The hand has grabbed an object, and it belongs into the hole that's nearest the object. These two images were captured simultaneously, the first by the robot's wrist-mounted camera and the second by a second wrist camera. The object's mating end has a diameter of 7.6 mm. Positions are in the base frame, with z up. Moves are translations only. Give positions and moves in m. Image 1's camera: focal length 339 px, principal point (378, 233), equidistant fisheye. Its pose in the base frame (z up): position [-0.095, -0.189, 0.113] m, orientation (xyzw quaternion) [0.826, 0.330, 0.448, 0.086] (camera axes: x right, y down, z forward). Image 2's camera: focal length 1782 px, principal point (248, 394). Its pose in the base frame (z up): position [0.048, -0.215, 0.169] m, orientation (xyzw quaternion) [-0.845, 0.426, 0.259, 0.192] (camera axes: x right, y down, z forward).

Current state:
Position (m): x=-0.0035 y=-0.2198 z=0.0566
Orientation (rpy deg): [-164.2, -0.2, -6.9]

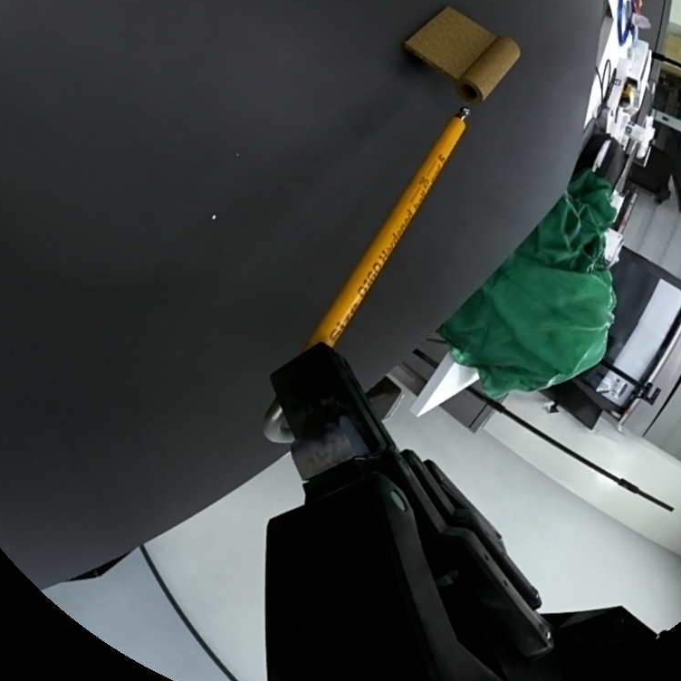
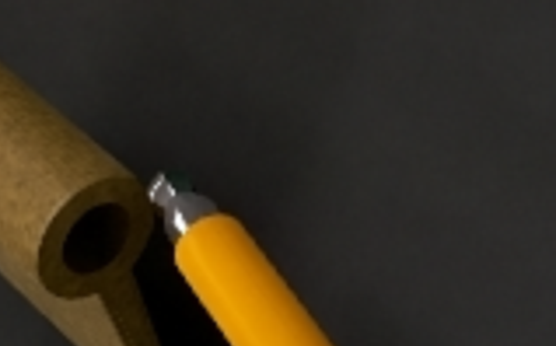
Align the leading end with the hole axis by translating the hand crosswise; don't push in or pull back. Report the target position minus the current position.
x=-0.0089 y=0.0000 z=0.0016
